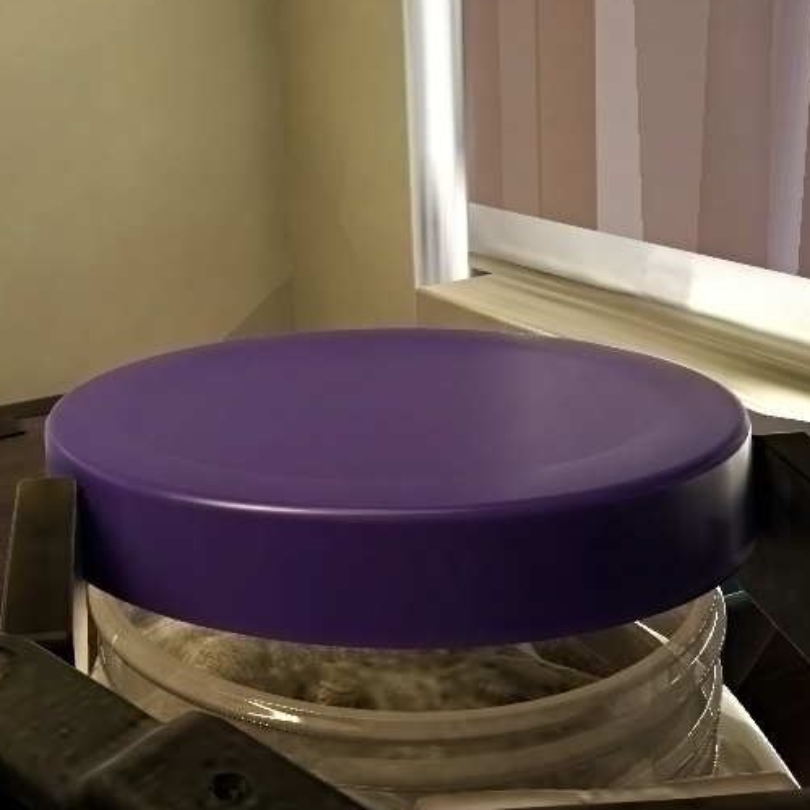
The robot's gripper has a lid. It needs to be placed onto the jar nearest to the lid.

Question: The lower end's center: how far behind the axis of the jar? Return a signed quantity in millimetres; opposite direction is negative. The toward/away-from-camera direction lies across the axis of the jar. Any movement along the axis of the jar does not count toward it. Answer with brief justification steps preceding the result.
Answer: Lower end at (382, 496), jar at (392, 543)
Gap along the axis ≈ 7.8 mm
Pushed straight on, it lands at (384, 547)
Its miss has a component of 4.0 px toward the viewer
Scale that way ≈ 3.12 px/mm
Offset = 4.0 / 3.12 = 1.3 mm
Answer: -1.3
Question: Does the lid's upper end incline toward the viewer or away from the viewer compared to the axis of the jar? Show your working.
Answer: Lower end at (382, 496)
10 mm back along its center line: (380, 427)
If it were straight, that would be at (380, 428)
The difference has a component of 1.9 px away from the viewer
At about 2.54 px/mm, that's 1.9 / 2.54 = 0.7 mm
Its upper end leans asin(0.7 / 10) = 4° that way, so its lower end points toward the viewer
Answer: away
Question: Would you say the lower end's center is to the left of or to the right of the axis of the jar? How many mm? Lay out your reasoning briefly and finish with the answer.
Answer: Lower end at (382, 496), jar at (392, 543)
Gap along the axis ≈ 7.8 mm
Pushed straight on, it lands at (384, 547)
Its miss has a component of 8.1 px to the left
Scale that way ≈ 7.17 px/mm
Offset = 8.1 / 7.17 = 1.1 mm
Answer: left, 1.1 mm
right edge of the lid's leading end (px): (744, 496)
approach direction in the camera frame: [0.08, 0.98, 0.21]
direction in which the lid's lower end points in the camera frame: [0.06, 0.99, 0.14]
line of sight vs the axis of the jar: 65°
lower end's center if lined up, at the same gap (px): (390, 492)
